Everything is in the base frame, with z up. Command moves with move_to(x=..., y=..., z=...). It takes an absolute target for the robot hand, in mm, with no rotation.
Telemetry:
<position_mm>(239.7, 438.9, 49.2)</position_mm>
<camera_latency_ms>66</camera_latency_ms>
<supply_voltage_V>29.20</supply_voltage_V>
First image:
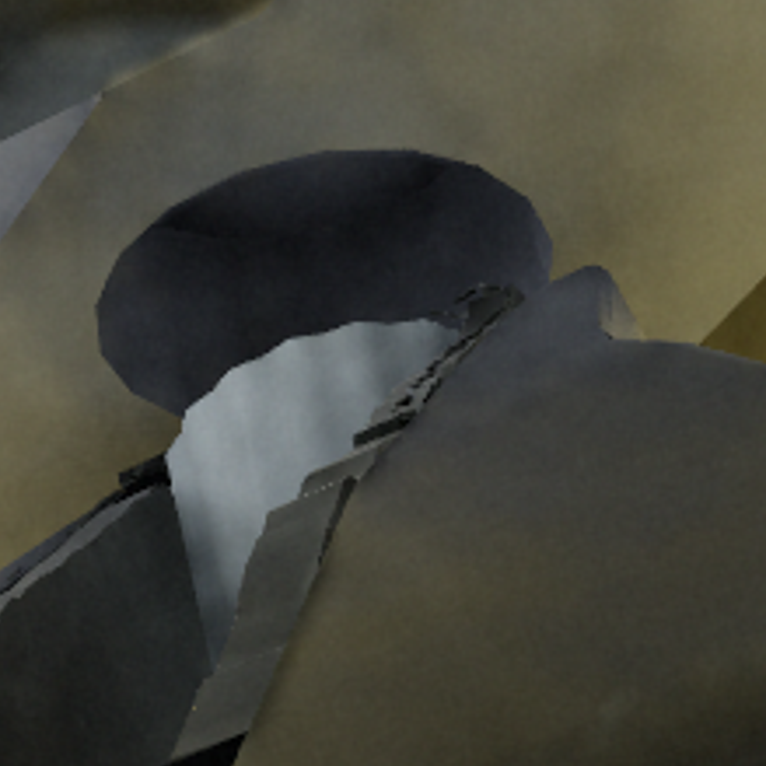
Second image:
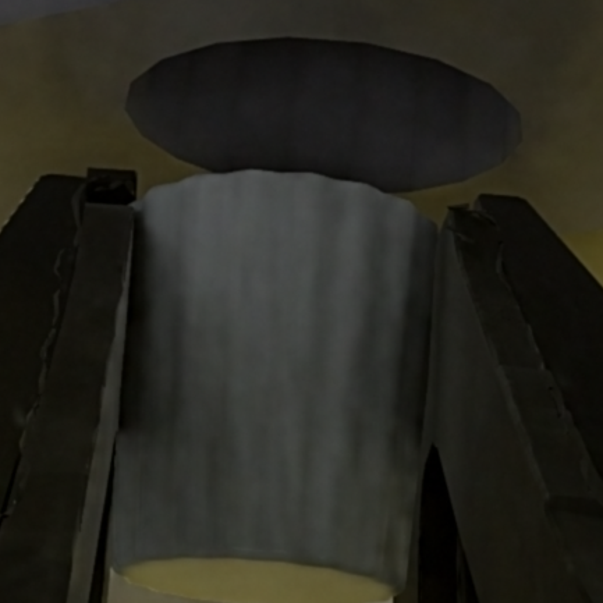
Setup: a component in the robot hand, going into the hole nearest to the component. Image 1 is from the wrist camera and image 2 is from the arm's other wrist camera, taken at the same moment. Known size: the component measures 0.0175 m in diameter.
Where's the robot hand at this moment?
(239.7, 438.9, 49.2)
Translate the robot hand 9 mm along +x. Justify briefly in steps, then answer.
Now at (239.7, 438.9, 49.2)
Move by (9.0, 0.0, 0.0)
x: 239.7 + 9.0 = 248.7
y: 438.9 + 0.0 = 438.9
z: 49.2 + 0.0 = 49.2
Final answer: move_to(x=248.7, y=438.9, z=49.2)
